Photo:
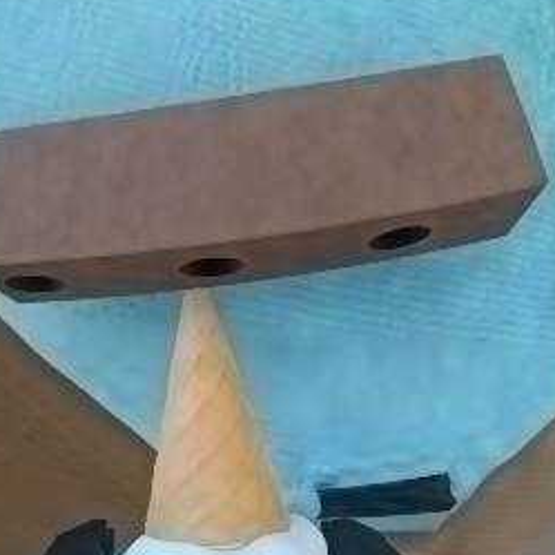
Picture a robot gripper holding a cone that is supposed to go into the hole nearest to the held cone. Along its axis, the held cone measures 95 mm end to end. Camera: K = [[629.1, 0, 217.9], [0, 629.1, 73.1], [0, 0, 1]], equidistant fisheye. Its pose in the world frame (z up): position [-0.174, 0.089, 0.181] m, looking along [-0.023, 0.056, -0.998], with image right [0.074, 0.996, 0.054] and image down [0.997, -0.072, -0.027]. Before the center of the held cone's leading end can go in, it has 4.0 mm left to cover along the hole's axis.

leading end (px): (196, 288)
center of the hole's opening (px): (212, 267)
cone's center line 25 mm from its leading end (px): (206, 402)
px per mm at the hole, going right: 4.6
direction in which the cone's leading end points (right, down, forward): [-0.09, -0.84, 0.54]
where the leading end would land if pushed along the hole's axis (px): (194, 271)
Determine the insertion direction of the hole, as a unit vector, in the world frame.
[-0.84, 0.00, -0.55]
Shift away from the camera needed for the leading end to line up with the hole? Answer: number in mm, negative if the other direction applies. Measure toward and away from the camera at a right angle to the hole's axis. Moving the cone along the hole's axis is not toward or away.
-1.7
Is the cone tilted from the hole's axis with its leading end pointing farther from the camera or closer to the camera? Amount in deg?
2 degrees closer
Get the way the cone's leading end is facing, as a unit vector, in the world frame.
[-0.85, 0.00, -0.52]
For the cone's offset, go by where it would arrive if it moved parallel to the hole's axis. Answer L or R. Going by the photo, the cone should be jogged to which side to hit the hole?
R
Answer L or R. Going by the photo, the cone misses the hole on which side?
L
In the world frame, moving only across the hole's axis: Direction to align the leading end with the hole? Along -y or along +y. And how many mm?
3.8 mm +y
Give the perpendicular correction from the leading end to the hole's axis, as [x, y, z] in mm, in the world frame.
[-0.9, 3.8, 1.4]
